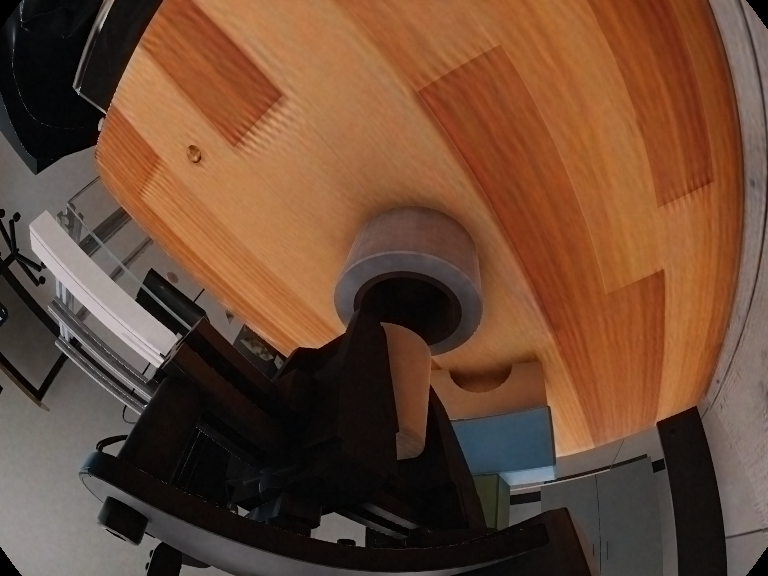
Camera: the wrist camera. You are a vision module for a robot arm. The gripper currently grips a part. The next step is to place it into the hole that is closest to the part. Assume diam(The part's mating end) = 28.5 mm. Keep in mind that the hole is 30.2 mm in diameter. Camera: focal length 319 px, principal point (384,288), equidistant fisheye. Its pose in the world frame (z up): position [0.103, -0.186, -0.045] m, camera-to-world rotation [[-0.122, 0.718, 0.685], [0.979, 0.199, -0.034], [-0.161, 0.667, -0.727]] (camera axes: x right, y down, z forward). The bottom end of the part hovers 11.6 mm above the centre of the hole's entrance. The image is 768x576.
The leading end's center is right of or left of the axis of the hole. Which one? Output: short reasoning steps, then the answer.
Leading end at (386,354), hole at (406,313)
Gap along the axis ≈ 11.6 mm
Pushed straight in, it lands at (391,326)
Its miss has a component of 12.9 px left
Scale that way ≈ 3.07 px/mm
Offset = 12.9 / 3.07 = 4.2 mm
Answer: Left

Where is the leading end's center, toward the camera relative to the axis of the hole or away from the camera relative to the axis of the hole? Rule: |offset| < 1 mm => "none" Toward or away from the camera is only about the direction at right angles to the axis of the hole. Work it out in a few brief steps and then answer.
Leading end at (386,354), hole at (406,313)
Gap along the axis ≈ 11.6 mm
Pushed straight in, it lands at (391,326)
Its miss has a component of 15.3 px away from the camera
Scale that way ≈ 2.03 px/mm
Offset = 15.3 / 2.03 = 7.5 mm
Answer: Away

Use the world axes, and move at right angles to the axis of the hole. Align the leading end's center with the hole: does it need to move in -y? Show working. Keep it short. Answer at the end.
Move right ≈ 4.2 mm, along [-0.04, 1.00, 0.00]
Move away from the camera ≈ -7.5 mm, along [1.00, 0.04, 0.00]
y: 4.2 × 1.0 + -7.5 × 0.04 = 3.9 mm
Answer: No

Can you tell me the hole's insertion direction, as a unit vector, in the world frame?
[0.00, 0.00, -1.00]

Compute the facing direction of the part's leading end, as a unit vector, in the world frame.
[0.10, 0.01, -1.00]

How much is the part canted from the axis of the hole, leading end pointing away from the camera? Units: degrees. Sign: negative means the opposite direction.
6

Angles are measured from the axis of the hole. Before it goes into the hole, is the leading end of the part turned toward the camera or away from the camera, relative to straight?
away
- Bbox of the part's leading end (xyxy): [342, 321, 431, 381]
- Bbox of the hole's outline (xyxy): [360, 277, 454, 343]
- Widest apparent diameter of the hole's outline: 94 px
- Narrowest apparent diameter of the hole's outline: 65 px
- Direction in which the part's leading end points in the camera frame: [0.16, -0.59, 0.79]
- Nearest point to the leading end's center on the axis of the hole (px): (402,342)
